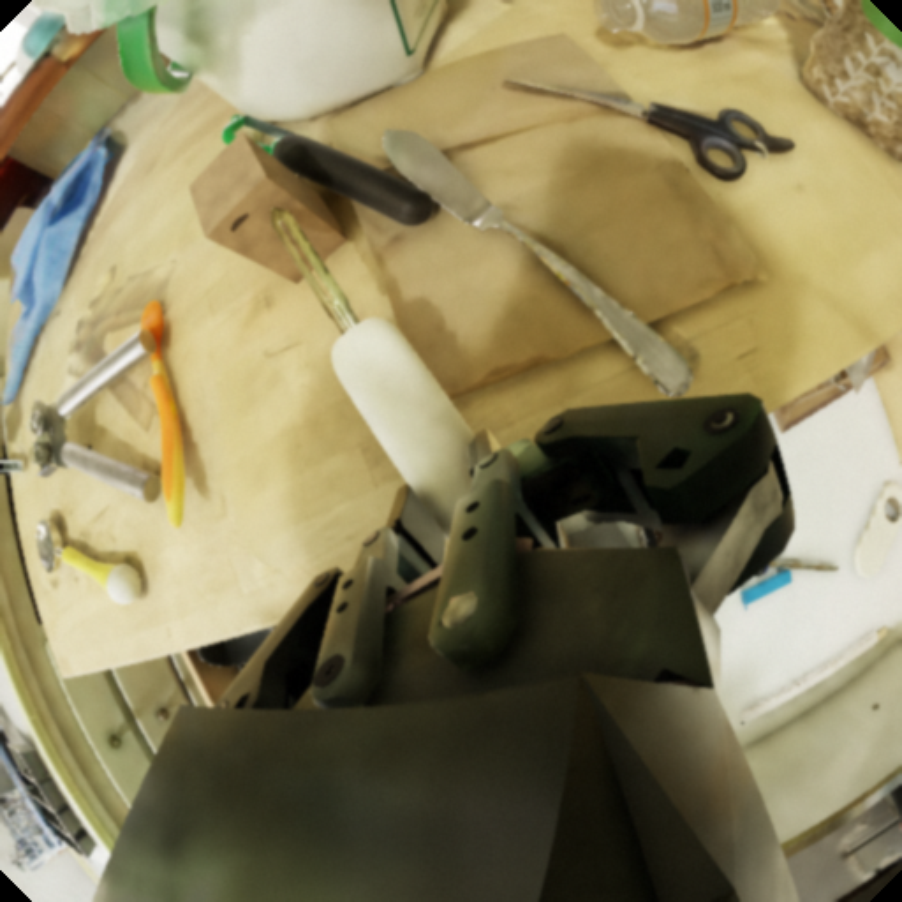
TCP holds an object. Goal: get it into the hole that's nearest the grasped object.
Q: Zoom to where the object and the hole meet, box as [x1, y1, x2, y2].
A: [170, 110, 350, 290]
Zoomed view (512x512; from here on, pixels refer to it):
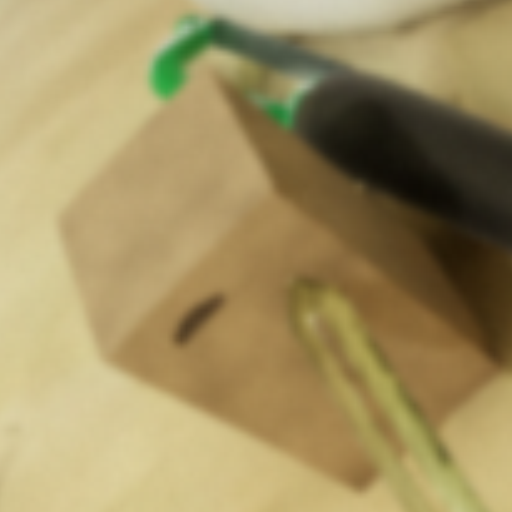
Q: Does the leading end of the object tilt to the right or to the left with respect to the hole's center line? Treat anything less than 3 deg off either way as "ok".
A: left
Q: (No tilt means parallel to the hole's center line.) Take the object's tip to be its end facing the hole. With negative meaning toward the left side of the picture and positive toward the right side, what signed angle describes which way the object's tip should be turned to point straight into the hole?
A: +4°
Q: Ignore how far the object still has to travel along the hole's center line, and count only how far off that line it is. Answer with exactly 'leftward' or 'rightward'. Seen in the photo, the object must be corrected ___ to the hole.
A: leftward
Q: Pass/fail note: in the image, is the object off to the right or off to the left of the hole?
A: Off to the right
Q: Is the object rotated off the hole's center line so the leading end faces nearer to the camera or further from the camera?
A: nearer
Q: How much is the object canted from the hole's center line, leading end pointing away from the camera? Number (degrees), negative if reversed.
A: -11
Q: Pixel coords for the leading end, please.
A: (291, 279)
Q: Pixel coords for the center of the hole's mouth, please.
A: (196, 318)
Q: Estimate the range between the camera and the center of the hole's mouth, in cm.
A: 19.7 cm
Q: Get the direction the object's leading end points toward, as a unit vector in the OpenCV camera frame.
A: [-0.56, -0.83, -0.05]
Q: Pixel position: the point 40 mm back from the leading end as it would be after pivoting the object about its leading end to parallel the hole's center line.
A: (381, 446)
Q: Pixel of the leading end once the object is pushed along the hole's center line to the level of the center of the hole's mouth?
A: (284, 266)
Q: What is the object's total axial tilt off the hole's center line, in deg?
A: 12 deg
